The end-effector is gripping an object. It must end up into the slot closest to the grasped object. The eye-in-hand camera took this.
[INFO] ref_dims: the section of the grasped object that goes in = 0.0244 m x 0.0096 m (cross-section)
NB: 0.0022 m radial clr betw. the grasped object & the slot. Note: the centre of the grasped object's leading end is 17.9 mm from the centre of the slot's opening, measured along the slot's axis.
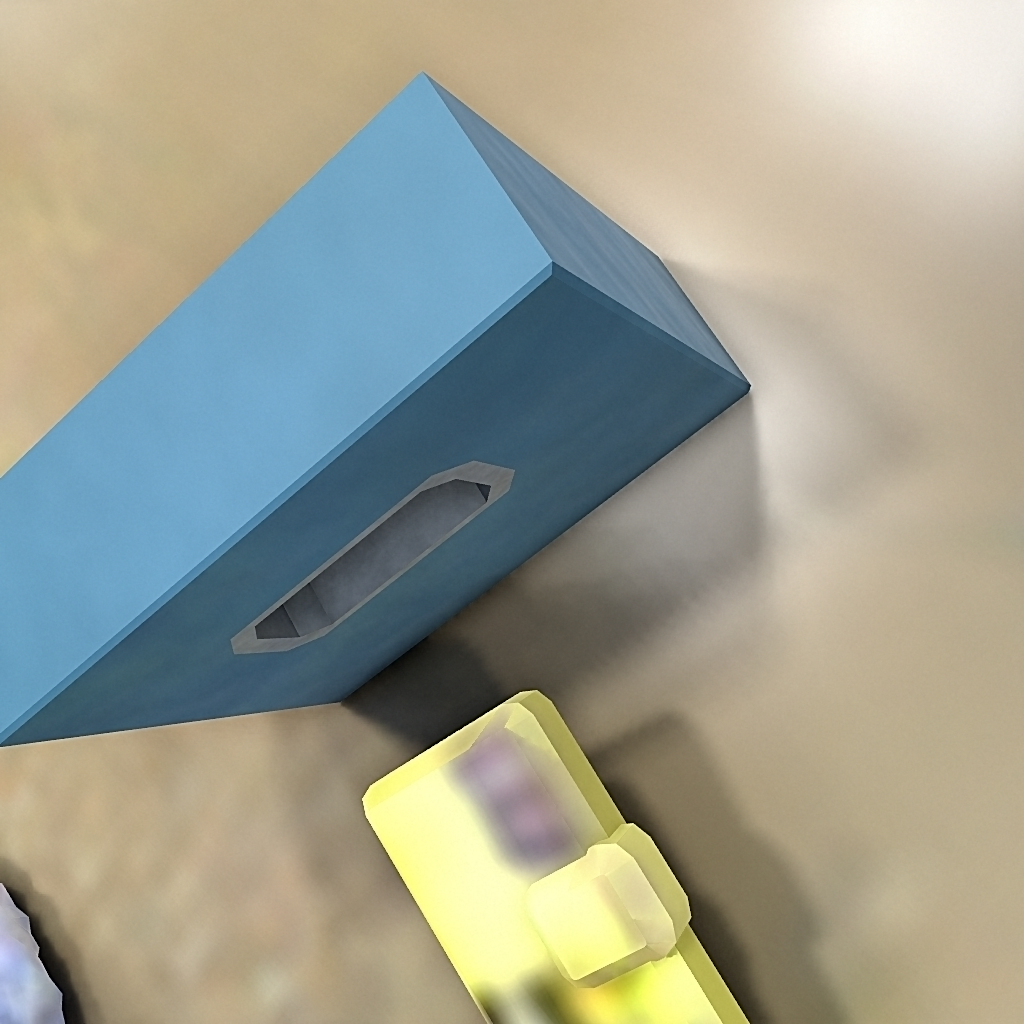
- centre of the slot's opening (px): (373, 563)
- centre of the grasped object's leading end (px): (444, 739)
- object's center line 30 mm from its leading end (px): (591, 982)
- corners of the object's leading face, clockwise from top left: (349, 798), (386, 775), (540, 679), (511, 698)
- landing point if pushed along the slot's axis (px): (368, 602)
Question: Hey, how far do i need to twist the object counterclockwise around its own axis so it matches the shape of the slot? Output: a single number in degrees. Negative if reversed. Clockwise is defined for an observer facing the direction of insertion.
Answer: -3
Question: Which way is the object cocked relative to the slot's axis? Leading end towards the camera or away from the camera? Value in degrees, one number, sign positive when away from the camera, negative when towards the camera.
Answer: -11
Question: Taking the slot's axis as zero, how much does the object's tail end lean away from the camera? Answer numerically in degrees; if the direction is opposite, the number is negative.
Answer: +11
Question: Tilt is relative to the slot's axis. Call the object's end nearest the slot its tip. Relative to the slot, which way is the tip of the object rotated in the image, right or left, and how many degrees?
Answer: Left, 2 degrees
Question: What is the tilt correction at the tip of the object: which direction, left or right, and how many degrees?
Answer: Right, 2°
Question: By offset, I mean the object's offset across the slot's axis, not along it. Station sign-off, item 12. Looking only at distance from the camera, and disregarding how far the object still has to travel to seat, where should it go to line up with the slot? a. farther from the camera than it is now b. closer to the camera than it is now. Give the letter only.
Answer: b
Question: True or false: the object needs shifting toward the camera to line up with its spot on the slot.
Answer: True
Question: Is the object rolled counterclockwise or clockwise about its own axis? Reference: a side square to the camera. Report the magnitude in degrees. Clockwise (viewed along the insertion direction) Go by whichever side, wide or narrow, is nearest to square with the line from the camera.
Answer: counterclockwise, 31°
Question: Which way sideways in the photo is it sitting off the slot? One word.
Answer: left
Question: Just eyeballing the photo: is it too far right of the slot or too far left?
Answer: It's too far left.
